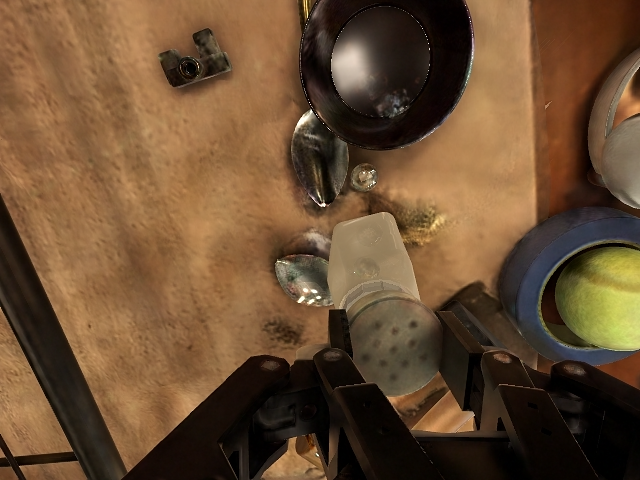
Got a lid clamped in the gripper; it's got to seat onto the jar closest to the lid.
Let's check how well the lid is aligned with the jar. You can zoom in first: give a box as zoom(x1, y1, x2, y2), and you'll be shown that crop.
zoom(290, 240, 470, 420)
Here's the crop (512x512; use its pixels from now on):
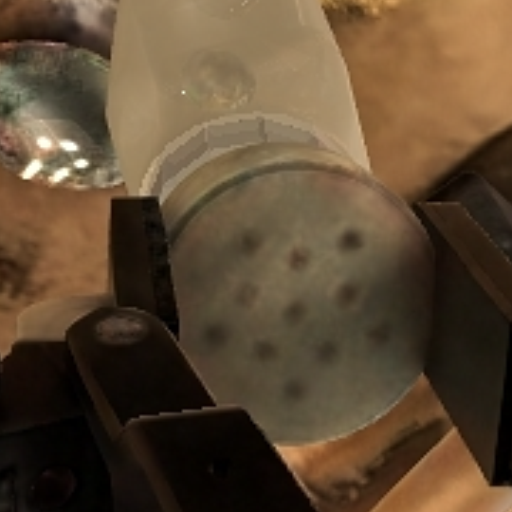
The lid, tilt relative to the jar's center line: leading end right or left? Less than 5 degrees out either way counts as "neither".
left
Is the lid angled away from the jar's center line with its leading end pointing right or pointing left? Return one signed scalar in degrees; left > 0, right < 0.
7
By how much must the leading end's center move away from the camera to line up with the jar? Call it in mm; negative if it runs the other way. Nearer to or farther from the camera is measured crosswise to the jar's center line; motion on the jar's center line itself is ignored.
2.5
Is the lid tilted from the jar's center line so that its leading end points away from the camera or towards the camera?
away
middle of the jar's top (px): [255, 238]
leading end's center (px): [274, 271]
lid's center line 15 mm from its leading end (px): [295, 305]
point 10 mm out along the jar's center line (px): [260, 274]
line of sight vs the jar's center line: 33 degrees
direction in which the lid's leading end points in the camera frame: [-0.02, -0.08, 1.00]
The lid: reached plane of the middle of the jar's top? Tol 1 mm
no
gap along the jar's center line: 13.4 mm
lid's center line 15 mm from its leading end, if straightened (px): [285, 333]
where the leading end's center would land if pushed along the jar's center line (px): [266, 223]
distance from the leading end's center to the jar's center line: 3.3 mm
